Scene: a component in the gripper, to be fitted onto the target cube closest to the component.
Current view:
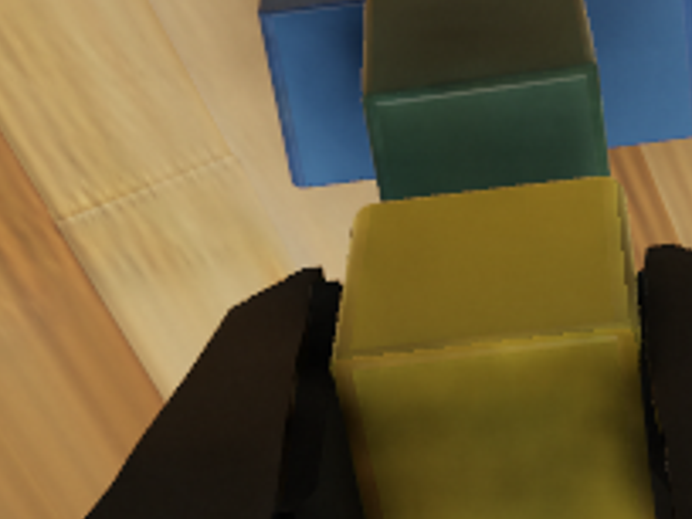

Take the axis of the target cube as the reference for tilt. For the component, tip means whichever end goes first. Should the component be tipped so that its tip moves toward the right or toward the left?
Its tip should move toward the left.

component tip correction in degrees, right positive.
-4
